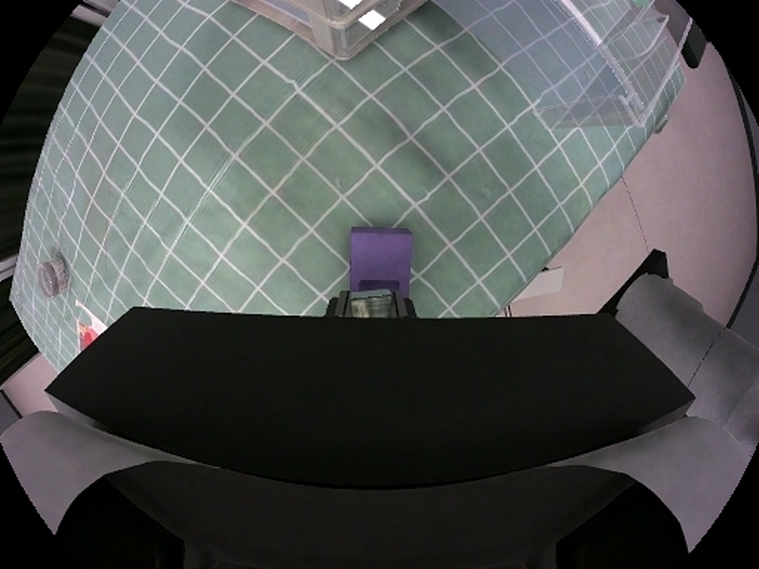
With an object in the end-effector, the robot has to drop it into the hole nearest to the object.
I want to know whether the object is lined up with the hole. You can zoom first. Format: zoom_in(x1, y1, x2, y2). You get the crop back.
zoom_in(290, 230, 440, 380)
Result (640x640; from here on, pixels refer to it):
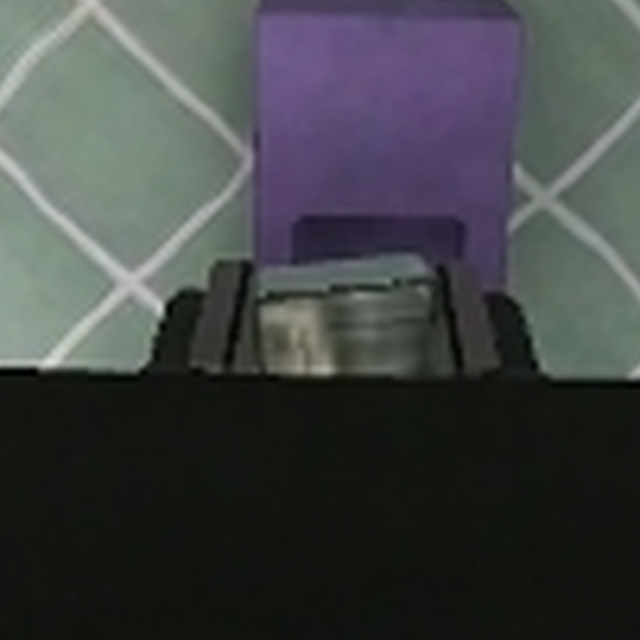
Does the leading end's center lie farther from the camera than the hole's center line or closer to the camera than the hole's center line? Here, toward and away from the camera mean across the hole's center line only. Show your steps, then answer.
Leading end at (345, 317), hole at (377, 275)
Gap along the axis ≈ 11.4 mm
Pushed straight in, it lands at (342, 292)
Its miss has a component of 12.4 px farther from the camera
Scale that way ≈ 4.88 px/mm
Offset = 12.4 / 4.88 = 2.5 mm
Final answer: Farther
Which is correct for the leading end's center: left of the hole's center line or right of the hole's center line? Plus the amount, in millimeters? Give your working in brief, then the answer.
Leading end at (345, 317), hole at (377, 275)
Gap along the axis ≈ 11.4 mm
Pushed straight in, it lands at (342, 292)
Its miss has a component of 36.7 px left
Scale that way ≈ 5.3 px/mm
Offset = 36.7 / 5.3 = 6.9 mm
Final answer: Left, 6.9 mm
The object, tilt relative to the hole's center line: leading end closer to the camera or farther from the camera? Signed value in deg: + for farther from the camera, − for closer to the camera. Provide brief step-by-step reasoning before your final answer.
Leading end at (345, 317)
10 mm back along its center line: (347, 335)
If it were straight, that would be at (347, 341)
The difference has a component of 6.2 px closer to the camera
At about 5.22 px/mm, that's 6.2 / 5.22 = 1.2 mm
Its rear end leans asin(1.2 / 10) = 7° that way, so its leading end points farther from the camera
Final answer: +7
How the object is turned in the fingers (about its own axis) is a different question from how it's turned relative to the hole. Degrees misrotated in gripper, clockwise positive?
-6°
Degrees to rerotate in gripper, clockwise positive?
+6°
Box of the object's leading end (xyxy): [253, 250, 434, 383]
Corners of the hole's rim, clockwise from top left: (292, 214), (467, 217), (458, 333), (290, 332)
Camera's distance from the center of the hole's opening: 22.8 cm
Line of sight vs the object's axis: 18°
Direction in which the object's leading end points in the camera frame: [-0.07, -0.24, 0.97]
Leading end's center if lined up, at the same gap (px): (381, 299)
